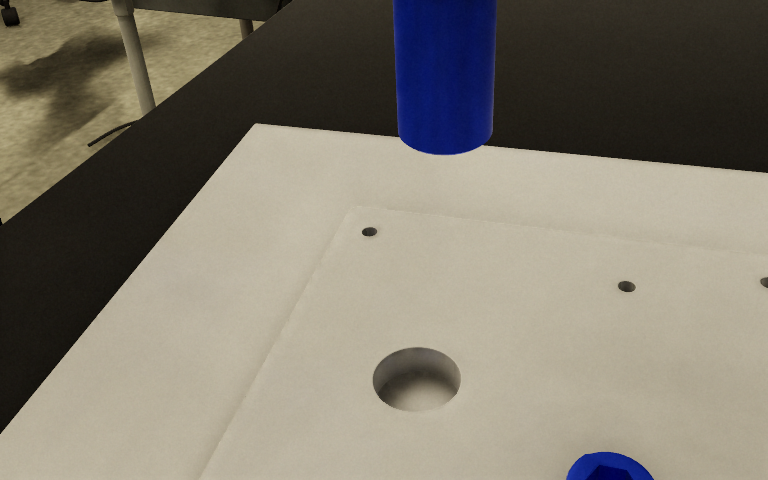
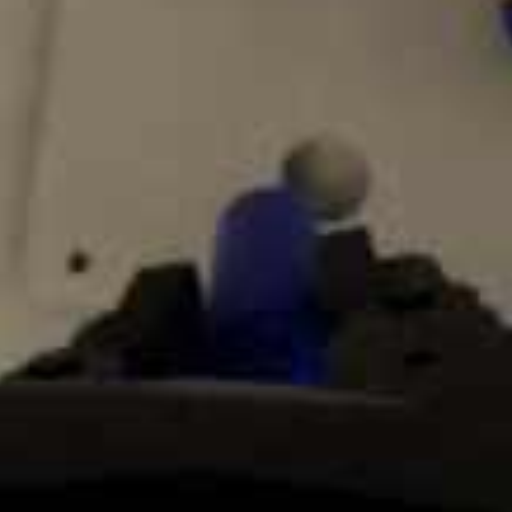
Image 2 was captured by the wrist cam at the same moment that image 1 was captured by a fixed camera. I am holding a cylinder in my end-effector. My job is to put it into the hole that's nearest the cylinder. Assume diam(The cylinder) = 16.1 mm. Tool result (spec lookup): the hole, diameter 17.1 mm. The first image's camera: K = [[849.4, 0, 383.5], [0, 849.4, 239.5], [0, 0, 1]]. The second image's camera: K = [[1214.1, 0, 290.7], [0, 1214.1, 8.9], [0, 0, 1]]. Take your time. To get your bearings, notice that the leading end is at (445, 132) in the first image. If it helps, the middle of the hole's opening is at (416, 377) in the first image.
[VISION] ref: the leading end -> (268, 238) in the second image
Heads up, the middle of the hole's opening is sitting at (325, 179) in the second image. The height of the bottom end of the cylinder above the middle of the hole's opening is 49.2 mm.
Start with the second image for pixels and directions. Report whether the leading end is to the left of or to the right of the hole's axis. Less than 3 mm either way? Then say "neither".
left
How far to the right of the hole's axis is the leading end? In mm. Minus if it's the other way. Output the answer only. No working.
-10
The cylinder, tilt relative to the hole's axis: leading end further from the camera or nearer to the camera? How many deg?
further, 1 deg
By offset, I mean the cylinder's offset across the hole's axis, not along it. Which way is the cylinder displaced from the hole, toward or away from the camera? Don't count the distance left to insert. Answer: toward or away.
toward
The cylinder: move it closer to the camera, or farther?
Farther
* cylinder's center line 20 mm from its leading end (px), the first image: (444, 21)
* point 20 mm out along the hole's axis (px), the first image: (412, 301)
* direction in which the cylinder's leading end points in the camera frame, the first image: [0.05, 0.80, 0.60]
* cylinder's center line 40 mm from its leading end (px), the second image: (268, 347)
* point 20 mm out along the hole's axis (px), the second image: (330, 212)
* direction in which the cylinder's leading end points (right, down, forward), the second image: [-0.02, -0.14, 0.99]
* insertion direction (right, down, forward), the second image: [-0.01, -0.15, 0.99]
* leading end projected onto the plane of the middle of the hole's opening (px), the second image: (269, 152)
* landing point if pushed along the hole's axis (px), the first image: (448, 341)
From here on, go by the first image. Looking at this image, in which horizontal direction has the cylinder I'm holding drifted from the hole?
To the right.
